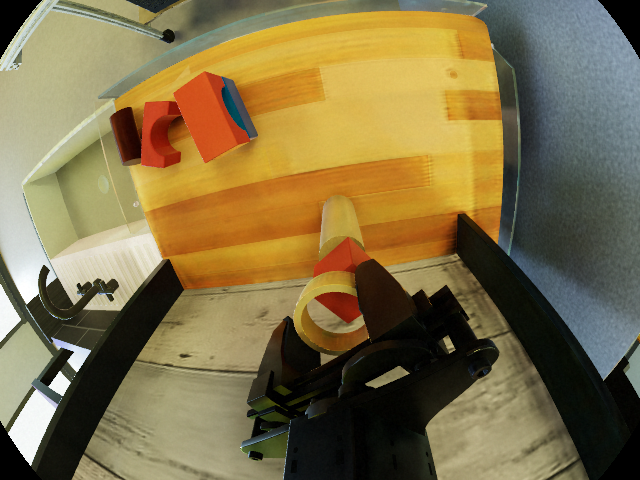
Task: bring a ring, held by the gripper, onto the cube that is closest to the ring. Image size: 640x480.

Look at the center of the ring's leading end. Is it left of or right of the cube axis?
Left

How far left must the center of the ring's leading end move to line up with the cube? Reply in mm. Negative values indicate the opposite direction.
-6.0

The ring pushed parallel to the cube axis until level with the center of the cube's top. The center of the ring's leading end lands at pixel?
(339, 300)

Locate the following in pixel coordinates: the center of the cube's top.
(350, 296)

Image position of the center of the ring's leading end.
(339, 307)

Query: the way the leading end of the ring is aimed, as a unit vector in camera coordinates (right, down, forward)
[0.14, -0.28, 0.95]

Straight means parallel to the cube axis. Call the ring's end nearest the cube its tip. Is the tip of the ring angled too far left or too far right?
Too far right

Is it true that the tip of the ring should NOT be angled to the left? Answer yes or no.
no

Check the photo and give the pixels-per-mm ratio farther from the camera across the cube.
1.5

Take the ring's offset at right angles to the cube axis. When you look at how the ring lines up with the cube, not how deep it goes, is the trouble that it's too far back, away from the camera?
Yes

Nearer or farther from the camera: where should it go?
nearer

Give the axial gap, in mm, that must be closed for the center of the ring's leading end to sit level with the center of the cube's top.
5.8 mm

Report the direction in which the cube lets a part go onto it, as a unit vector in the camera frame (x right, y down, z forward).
[0.04, -0.43, 0.90]

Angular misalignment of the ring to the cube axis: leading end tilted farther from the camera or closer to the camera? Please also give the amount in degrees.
Farther, 10°

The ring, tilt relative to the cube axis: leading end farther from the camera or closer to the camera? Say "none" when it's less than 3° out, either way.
Farther

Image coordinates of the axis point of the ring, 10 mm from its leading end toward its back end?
(337, 318)

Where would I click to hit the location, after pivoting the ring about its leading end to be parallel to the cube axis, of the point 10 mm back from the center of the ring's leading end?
(339, 320)
